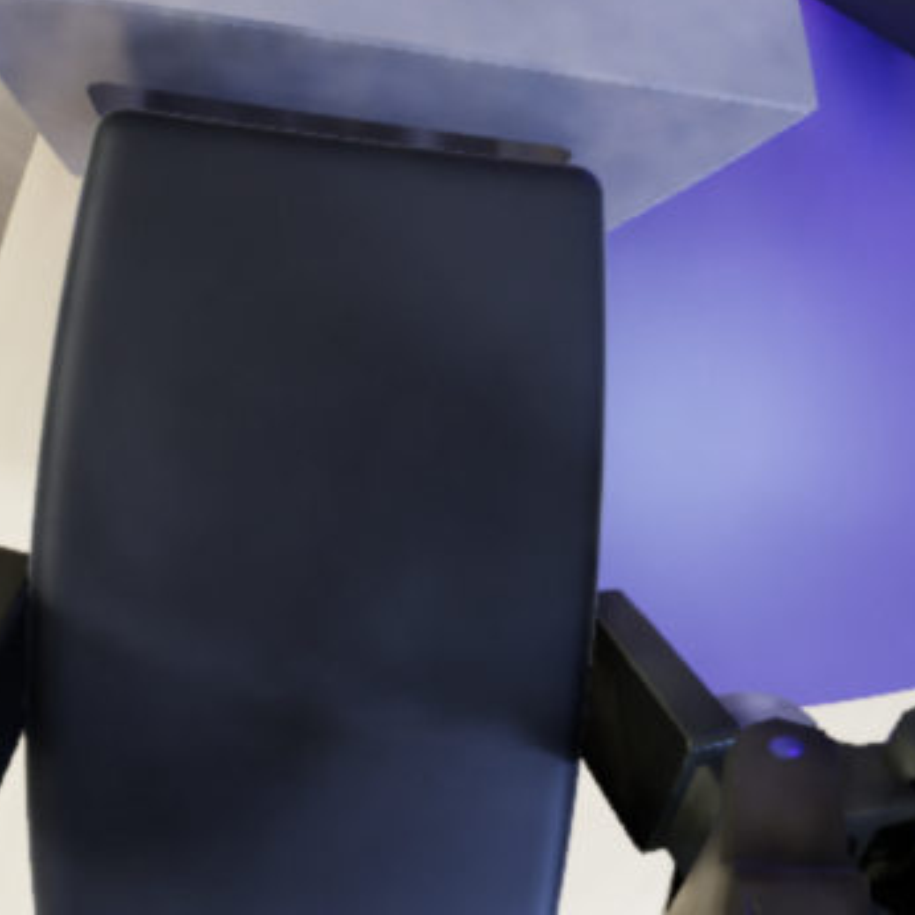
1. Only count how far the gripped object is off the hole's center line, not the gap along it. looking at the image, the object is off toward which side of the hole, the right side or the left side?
the right side
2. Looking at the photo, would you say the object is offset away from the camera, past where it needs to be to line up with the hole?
No
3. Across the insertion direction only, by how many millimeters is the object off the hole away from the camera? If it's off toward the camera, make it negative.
-6 mm
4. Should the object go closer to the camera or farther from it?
Farther
